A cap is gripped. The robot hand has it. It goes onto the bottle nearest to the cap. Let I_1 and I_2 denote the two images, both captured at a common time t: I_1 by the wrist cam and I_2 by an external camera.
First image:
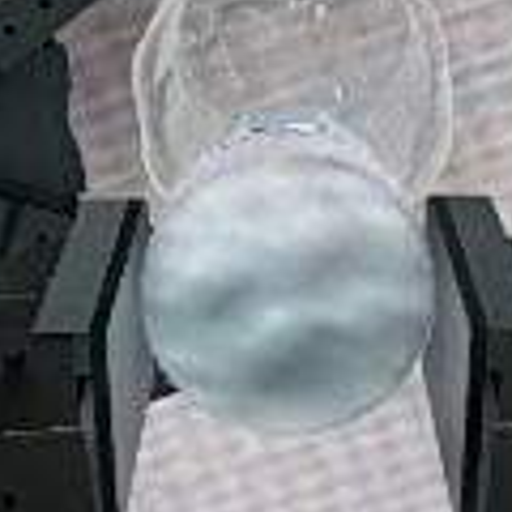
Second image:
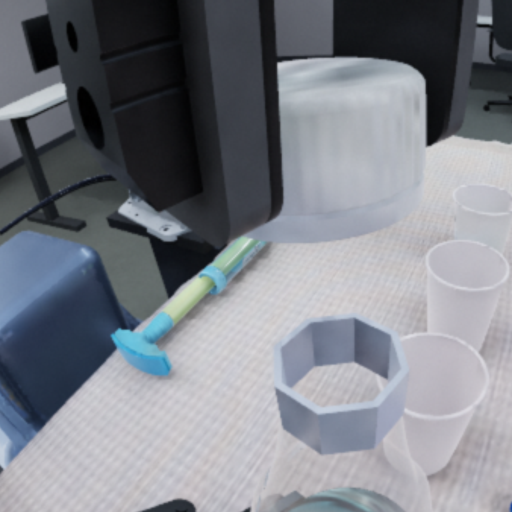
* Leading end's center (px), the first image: (287, 261)
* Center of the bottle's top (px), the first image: (290, 212)
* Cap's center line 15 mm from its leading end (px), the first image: (287, 298)
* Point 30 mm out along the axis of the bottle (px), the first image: (288, 275)
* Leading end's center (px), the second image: (314, 188)
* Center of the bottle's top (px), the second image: (338, 358)
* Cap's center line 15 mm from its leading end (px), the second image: (304, 86)
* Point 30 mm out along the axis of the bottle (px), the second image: (330, 213)
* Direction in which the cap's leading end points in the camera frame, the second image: [0.12, 0.81, 0.58]
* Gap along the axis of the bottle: 33.2 mm
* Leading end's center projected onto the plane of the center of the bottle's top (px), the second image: (328, 351)
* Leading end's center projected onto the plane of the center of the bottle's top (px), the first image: (290, 192)
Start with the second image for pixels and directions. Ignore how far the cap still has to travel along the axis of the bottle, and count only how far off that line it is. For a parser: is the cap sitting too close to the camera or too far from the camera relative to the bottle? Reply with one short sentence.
It is too far from the camera.
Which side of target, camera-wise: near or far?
Far.
